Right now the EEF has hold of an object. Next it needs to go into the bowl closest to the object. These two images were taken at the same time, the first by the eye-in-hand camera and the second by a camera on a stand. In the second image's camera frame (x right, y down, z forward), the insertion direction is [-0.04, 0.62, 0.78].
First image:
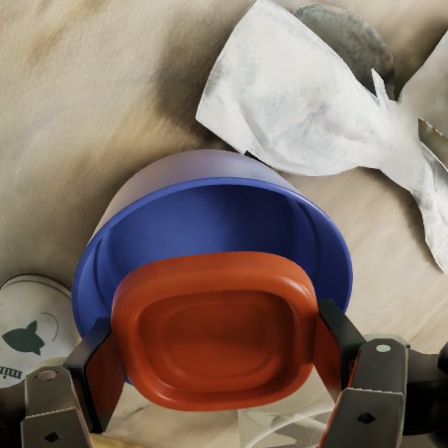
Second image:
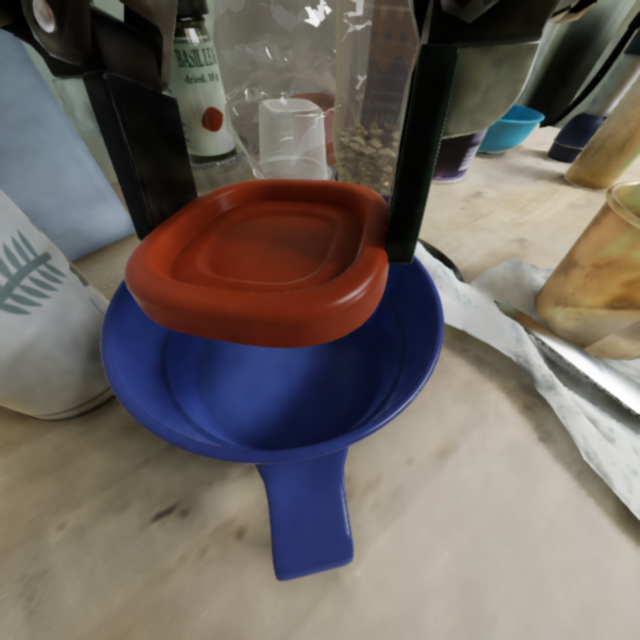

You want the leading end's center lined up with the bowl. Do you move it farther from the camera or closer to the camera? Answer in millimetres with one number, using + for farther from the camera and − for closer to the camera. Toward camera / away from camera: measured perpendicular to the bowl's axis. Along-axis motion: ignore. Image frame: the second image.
-1
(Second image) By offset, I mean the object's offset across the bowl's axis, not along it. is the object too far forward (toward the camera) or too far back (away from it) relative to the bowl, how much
too far back, 1 mm
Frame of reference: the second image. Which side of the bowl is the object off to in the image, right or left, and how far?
Left, 1 mm
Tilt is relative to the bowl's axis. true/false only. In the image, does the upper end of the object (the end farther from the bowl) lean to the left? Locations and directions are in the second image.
true
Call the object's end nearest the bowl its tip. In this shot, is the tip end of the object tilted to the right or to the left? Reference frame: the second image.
It's tilted to the right.
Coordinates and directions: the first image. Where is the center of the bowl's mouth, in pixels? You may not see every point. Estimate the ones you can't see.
x=218, y=315
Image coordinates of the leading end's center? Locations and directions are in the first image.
x=217, y=336
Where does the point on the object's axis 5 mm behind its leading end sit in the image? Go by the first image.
x=217, y=346
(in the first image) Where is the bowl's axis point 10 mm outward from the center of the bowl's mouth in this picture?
x=222, y=334
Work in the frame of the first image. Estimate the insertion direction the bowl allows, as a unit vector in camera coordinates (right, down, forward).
[-0.19, -0.49, 0.85]
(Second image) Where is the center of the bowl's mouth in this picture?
x=282, y=282
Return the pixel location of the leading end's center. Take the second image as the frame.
x=274, y=252
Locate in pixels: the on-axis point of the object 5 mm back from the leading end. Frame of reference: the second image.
x=271, y=237
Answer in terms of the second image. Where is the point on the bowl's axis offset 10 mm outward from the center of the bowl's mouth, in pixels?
x=280, y=258
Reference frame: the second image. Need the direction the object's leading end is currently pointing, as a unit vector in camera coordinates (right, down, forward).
[0.06, 0.65, 0.76]
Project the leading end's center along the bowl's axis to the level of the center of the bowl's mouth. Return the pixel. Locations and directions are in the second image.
x=278, y=280
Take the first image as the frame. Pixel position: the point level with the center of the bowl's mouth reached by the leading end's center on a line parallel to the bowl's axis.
x=212, y=314
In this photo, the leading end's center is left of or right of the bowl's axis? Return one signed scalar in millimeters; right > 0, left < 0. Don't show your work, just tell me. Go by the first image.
-2
